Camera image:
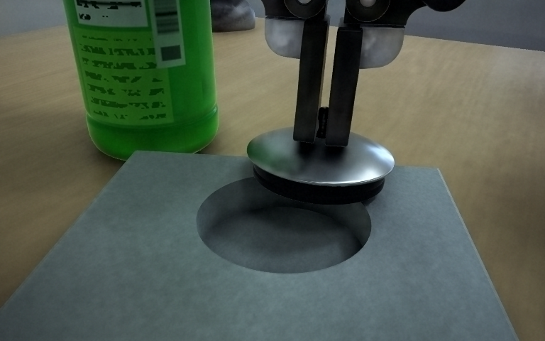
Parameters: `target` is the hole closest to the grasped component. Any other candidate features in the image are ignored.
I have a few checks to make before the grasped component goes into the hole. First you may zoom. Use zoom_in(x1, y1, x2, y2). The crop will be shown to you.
zoom_in(110, 0, 450, 340)
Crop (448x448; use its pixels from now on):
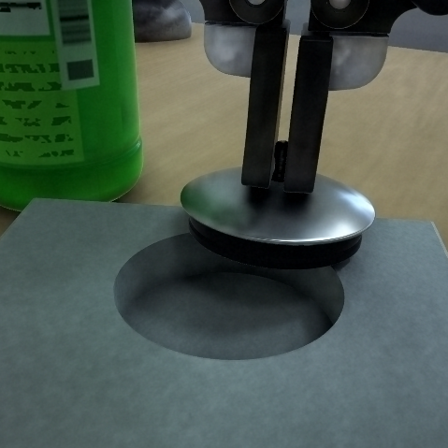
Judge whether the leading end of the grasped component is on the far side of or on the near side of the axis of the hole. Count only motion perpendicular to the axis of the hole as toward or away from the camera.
far side
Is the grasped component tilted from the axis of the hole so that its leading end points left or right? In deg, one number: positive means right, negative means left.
-2
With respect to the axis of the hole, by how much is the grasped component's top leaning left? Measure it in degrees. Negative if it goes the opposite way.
-2
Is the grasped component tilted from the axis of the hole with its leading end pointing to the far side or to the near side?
near side
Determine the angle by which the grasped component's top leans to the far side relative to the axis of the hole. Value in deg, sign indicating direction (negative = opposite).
4
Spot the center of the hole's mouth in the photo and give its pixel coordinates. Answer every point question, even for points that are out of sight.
(228, 283)
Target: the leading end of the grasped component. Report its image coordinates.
(273, 229)
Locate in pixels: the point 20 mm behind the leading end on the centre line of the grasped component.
(281, 157)
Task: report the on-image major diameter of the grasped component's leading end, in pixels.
173 px
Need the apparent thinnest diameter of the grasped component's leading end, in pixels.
71 px
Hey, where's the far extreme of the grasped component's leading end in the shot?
(273, 198)
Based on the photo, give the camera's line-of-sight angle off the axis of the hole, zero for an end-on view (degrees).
56 degrees
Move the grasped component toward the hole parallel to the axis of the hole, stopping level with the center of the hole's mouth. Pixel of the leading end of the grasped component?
(273, 239)
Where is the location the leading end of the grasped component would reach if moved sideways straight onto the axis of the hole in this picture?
(228, 273)
